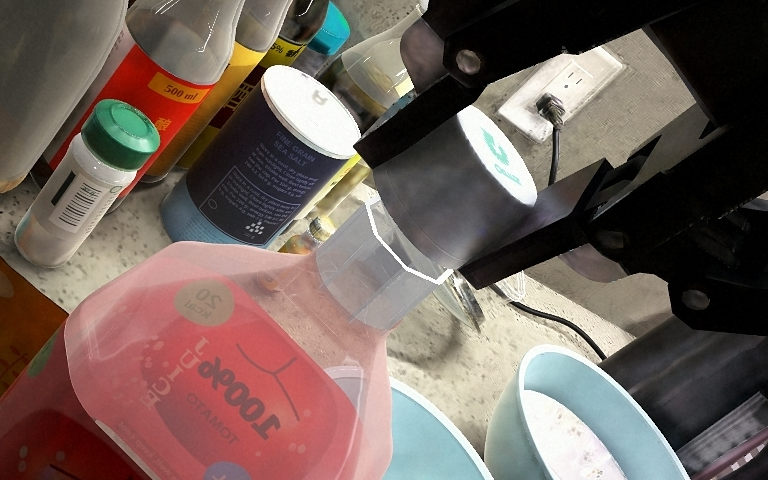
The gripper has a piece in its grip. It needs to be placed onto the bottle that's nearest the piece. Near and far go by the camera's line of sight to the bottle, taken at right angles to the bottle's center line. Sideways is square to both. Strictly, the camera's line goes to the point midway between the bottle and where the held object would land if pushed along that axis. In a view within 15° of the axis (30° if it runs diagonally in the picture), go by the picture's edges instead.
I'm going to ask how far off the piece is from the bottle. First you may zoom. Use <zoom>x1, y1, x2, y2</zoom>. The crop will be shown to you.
<zoom>300, 90, 520, 310</zoom>
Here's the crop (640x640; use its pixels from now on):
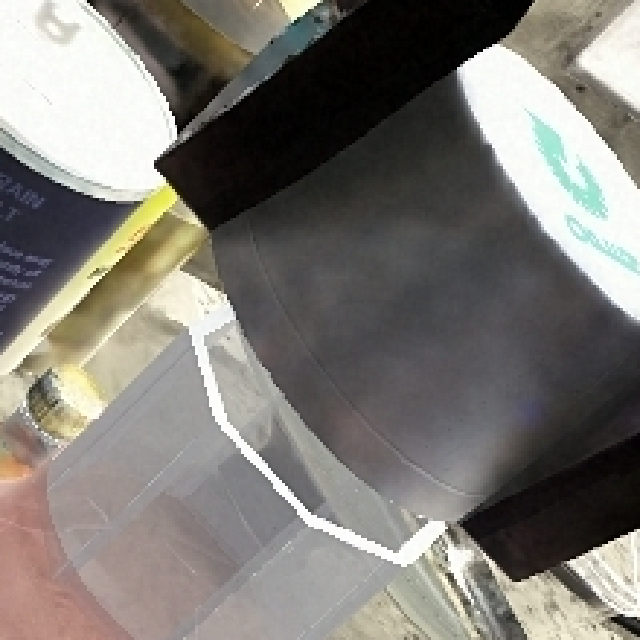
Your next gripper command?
Swing the piece's rear end 6° toward the top of the picture, pivoting on its leading end. Move the piece 3 mm toward the bottom of the picture and 4 mm to the near side. Then slide it straight on.
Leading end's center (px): (348, 351)
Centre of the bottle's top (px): (320, 429)
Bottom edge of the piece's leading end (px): (472, 513)
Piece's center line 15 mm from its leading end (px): (492, 245)
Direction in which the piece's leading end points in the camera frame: [-0.73, 0.54, 0.42]
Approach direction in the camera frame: [-0.65, 0.62, 0.45]
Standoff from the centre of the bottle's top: 5 mm
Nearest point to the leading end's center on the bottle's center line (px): (359, 392)
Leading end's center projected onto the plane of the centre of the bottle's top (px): (310, 388)
